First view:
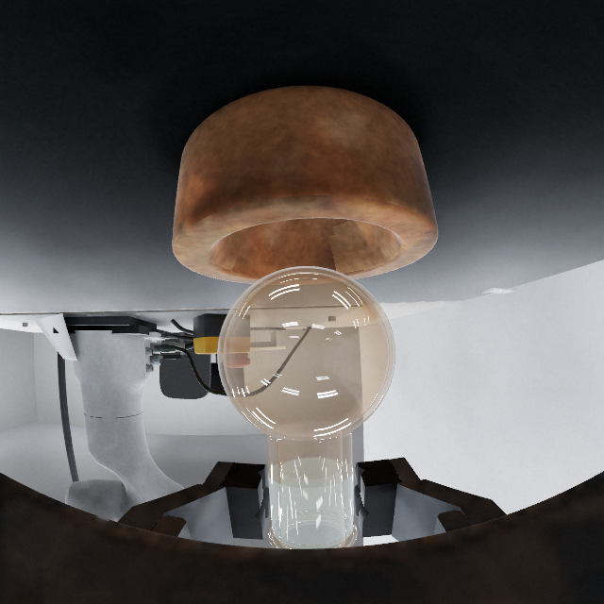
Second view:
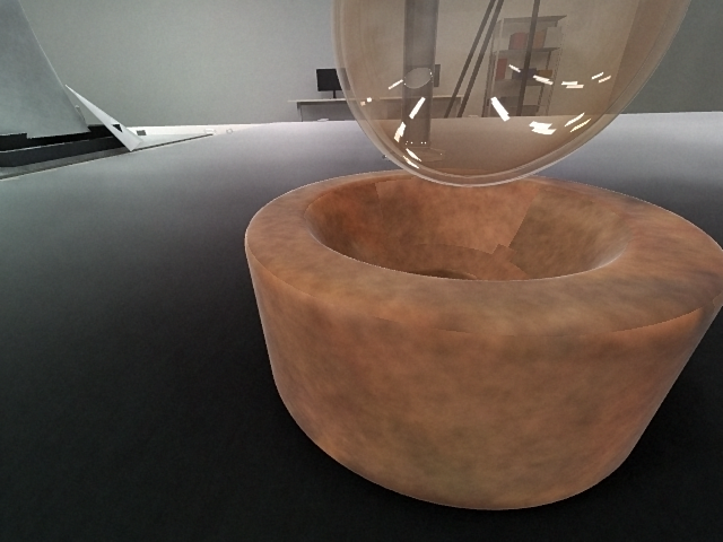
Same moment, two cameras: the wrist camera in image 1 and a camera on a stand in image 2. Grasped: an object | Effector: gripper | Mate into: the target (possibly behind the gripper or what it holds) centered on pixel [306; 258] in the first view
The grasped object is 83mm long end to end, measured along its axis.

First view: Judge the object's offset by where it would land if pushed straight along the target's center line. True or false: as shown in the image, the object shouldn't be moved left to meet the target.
True

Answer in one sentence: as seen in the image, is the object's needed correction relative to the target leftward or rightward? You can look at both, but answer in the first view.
Its needed correction is rightward.

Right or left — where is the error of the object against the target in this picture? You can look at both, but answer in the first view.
Left

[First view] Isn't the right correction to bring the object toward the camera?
No

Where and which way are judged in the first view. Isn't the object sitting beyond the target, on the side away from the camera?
No
